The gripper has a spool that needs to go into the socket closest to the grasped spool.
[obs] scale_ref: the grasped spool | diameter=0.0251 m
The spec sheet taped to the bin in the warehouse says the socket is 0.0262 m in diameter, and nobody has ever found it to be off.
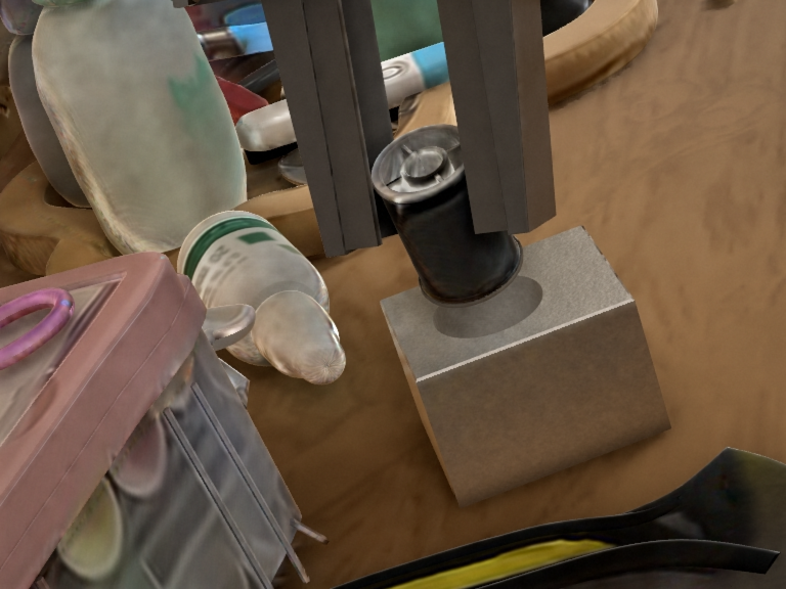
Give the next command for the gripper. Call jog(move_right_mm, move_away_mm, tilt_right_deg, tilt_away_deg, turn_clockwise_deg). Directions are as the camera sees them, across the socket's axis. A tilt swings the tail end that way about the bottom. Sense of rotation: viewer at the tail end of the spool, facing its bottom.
jog(0.9, 0.4, 5, 12, 0)
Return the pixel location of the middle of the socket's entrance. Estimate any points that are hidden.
(487, 306)
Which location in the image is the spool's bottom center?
(471, 268)
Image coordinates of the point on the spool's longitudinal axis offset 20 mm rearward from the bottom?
(442, 205)
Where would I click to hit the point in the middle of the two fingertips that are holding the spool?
(439, 224)
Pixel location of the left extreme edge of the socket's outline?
(433, 323)
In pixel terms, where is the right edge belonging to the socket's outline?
(542, 288)
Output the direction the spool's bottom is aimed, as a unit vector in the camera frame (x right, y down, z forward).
[0.34, 0.70, 0.63]
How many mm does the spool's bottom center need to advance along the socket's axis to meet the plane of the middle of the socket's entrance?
10.8 mm
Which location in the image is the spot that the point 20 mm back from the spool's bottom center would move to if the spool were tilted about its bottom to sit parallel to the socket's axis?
(446, 193)
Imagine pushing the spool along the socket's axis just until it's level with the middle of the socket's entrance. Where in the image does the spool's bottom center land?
(484, 308)
